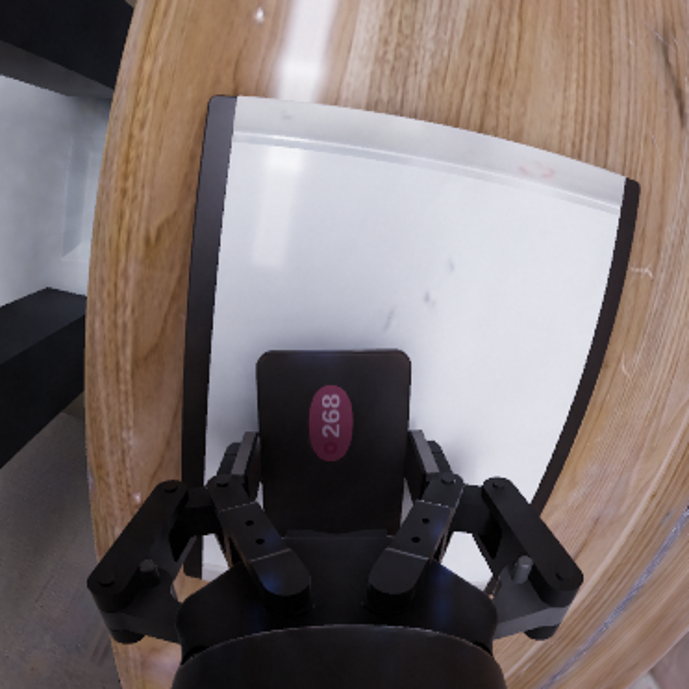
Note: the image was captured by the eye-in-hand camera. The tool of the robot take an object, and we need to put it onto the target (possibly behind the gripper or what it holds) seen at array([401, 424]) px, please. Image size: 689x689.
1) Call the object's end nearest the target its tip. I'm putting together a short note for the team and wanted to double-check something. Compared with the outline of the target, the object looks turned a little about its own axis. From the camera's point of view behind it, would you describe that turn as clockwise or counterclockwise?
Counterclockwise
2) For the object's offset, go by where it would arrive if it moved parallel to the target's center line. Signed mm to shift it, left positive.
-34.0 mm
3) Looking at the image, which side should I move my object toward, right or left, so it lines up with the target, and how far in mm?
Right, 34.0 mm
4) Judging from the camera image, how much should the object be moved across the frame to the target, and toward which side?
34.0 mm toward the right
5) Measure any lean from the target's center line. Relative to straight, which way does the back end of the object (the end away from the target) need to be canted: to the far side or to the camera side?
Far side
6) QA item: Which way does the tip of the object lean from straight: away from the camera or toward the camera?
The tip leans 7.3° away from the camera.
